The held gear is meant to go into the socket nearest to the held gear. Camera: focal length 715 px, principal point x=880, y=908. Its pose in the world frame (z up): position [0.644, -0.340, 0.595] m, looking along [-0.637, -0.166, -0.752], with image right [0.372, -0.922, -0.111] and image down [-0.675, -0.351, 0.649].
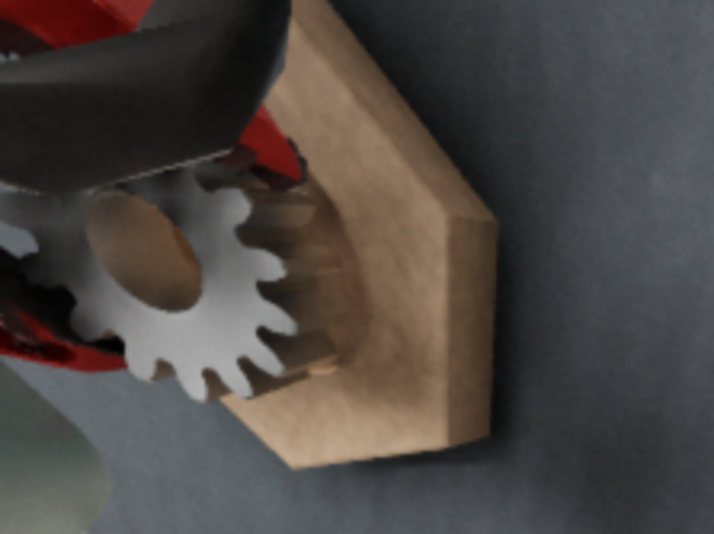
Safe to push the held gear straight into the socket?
Not yet. Swing the held gear's back end 2.5° toward the top of the picture and 14.8° further from the camera, pivoting on its leading end. Shift the held gear 7.6 mm further from the camera. Then slide it straight in.

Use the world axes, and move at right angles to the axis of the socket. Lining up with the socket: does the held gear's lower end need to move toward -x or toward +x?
-x

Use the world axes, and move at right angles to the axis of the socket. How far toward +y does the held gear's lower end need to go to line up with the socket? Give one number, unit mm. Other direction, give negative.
+7.2

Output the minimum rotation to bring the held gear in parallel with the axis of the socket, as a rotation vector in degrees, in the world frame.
[-15, -3, 0]

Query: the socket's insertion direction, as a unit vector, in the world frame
[0.00, 0.00, -1.00]
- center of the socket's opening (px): x=264, y=251
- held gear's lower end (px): x=222, y=248
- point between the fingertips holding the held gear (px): x=210, y=260
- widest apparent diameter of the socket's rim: 302 px
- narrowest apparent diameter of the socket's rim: 161 px
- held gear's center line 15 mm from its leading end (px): x=179, y=251
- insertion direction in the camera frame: [0.11, -0.65, 0.75]
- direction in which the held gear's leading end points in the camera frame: [-0.14, -0.69, 0.71]
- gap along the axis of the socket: 20.3 mm
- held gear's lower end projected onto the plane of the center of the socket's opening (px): x=297, y=253
